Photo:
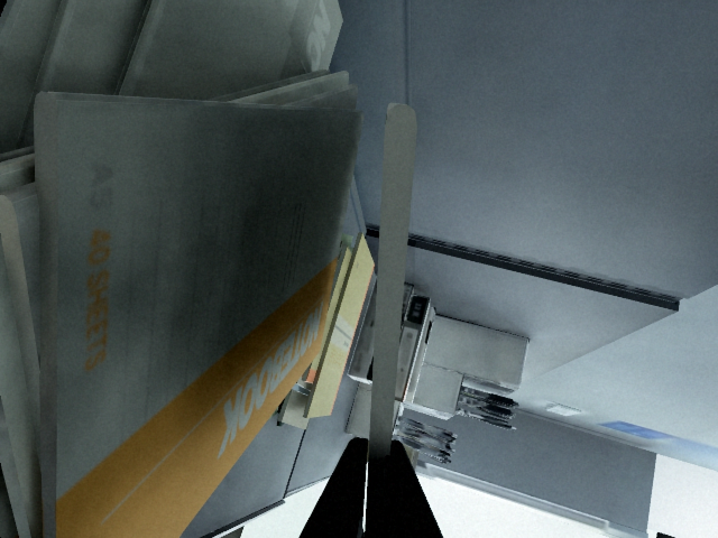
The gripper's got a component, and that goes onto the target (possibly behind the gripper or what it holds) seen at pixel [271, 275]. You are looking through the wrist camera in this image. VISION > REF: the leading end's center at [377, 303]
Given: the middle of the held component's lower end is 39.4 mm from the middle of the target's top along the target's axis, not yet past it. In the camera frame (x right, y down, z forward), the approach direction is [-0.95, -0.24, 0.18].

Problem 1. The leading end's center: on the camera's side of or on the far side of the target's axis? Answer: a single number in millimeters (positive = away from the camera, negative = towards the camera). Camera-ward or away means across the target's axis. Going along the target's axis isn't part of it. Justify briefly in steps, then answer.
Leading end at [377, 303], target at [271, 275]
Gap along the axis ≈ 39.4 mm
Pushed straight on, it lands at [276, 276]
Its miss has a component of 5.2 px away from the camera
Scale that way ≈ 0.9 px/mm
Offset = 5.2 / 0.9 = 5.8 mm
=> 5.8
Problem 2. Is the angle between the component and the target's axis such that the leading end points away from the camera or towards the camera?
Towards
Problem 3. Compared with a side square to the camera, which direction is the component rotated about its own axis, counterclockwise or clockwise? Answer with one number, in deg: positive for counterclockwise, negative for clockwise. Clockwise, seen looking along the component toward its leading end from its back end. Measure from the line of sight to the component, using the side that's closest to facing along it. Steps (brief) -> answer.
Across its leading end, its midline runs from [369, 463] to [387, 103]
Square to the camera, that would run from [367, 499] to [386, 116]
So it's rolled about 21° counterclockwise
=> 21
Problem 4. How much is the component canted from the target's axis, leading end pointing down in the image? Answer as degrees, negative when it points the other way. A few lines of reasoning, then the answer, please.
Leading end at [377, 303]
10 mm back along its center line: [404, 304]
If it were straight, that would be at [404, 310]
The difference has a component of 5.8 px up in the image
At about 2.79 px/mm, that's 5.8 / 2.79 = 2.1 mm
Its back end leans asin(2.1 / 10) = 12° that way, so its leading end points down in the image
=> 12
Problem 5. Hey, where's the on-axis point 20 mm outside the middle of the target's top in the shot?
[322, 288]
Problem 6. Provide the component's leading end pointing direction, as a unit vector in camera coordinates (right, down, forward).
[-1.00, -0.05, 0.04]
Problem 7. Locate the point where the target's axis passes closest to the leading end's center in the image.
[375, 302]
